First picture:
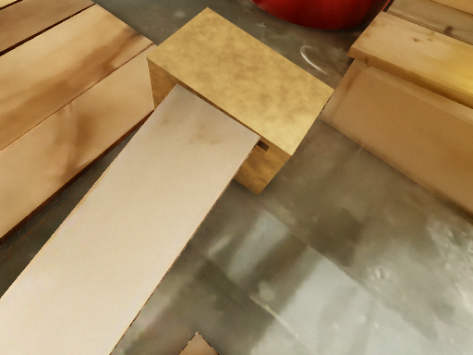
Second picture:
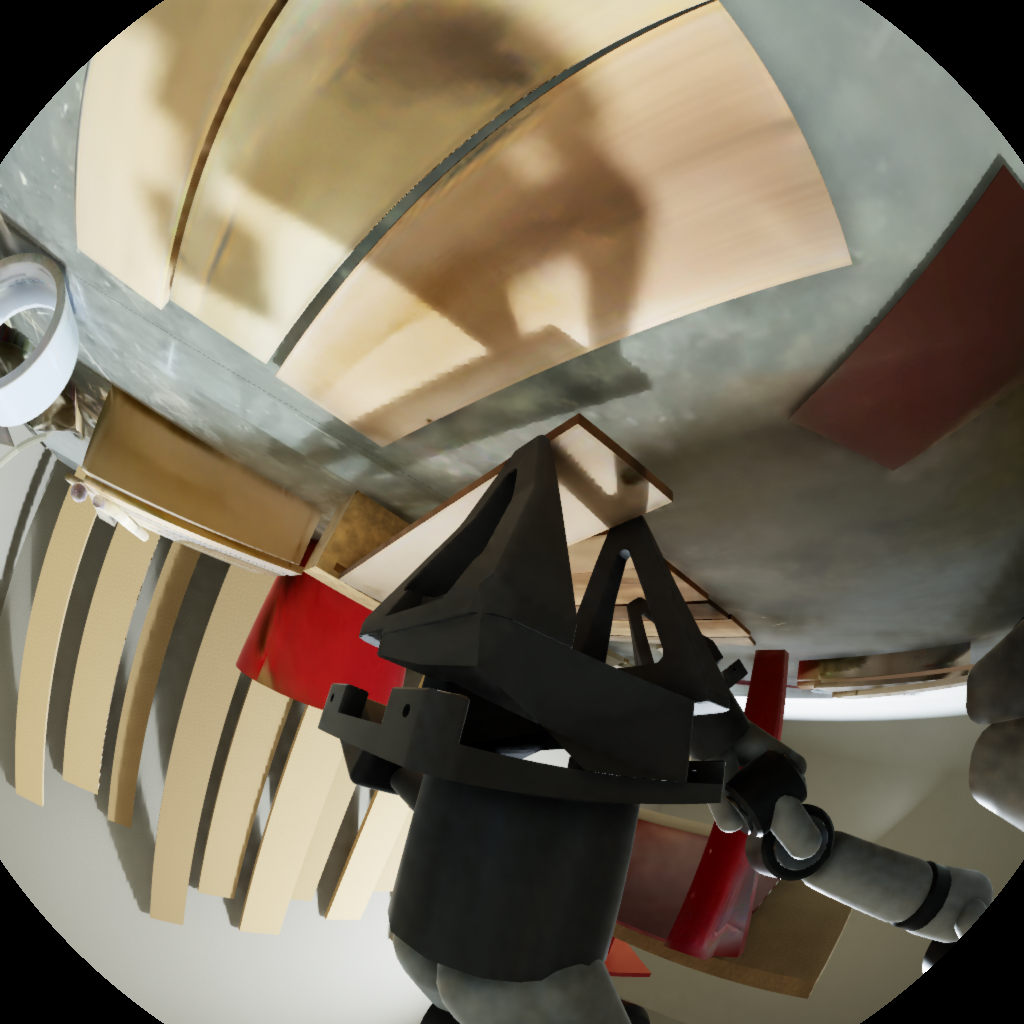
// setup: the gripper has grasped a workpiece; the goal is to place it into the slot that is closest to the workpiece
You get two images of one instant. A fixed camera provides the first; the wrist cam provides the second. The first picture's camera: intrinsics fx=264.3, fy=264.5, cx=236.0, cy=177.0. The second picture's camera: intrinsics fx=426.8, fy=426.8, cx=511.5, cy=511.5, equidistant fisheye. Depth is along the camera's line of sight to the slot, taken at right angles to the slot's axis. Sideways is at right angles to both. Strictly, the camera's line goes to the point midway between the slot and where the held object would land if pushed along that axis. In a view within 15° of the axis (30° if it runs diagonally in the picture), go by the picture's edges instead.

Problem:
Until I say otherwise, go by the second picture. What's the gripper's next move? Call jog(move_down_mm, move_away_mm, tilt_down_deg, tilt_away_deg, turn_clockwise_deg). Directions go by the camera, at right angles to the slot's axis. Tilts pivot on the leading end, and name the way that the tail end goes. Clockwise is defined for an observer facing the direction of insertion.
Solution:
jog(-6.7, -2.6, 10, -4, 2)
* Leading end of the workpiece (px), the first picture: (218, 111)
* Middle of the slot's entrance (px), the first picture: (226, 121)
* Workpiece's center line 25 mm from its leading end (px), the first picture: (191, 147)
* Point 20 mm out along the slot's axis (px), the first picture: (205, 146)
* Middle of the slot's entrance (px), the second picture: (366, 584)
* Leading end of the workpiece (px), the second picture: (370, 593)
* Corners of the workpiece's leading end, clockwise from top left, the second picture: (340, 573), (402, 606), (400, 612), (337, 579)
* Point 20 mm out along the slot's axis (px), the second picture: (375, 583)
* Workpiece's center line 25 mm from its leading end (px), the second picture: (384, 586)
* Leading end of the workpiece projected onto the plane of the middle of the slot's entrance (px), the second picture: (370, 593)
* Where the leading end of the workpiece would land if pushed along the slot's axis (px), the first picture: (219, 110)
